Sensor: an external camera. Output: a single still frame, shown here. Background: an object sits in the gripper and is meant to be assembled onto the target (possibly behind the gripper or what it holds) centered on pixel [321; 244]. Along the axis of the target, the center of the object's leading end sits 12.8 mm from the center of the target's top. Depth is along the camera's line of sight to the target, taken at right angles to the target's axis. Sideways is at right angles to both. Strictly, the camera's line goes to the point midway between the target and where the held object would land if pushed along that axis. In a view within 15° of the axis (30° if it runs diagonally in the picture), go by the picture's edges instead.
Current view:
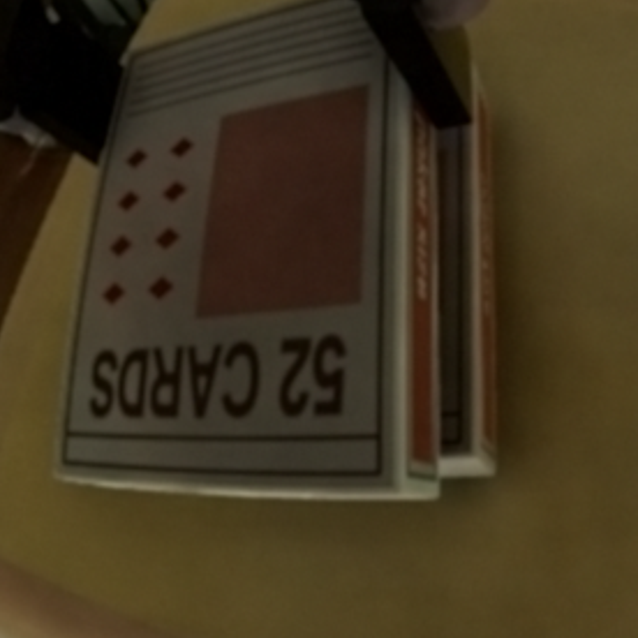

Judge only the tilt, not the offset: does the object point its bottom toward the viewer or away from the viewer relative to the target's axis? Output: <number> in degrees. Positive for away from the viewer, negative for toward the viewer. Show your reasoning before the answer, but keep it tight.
If it were straight, the object would be seen about 40° from end-on
It's seen about 37° from end-on
Its upper end leans 40 - 37 = 3° toward the viewer, so its bottom points away from the viewer
Answer: 3

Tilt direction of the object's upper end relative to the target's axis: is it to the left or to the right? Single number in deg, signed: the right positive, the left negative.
-6

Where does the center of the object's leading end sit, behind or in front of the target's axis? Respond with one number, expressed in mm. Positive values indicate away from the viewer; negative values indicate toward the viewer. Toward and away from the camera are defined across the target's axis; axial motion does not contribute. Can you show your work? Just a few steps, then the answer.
Bottom at (271, 252), target at (321, 244)
Gap along the axis ≈ 12.8 mm
Pushed straight on, it lands at (299, 281)
Its miss has a component of 13.2 px toward the viewer
Scale that way ≈ 3.89 px/mm
Offset = 13.2 / 3.89 = 3.4 mm
Answer: -3.4

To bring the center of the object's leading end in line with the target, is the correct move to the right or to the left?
right

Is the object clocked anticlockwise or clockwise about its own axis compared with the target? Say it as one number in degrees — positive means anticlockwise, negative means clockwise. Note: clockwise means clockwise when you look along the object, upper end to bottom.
0
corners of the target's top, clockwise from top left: (224, 104), (474, 57), (479, 459), (156, 459)
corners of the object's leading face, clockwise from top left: (171, 91), (435, 28), (441, 498), (118, 487)
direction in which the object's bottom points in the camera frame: [0.28, 0.35, 0.89]
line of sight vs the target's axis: 38 degrees
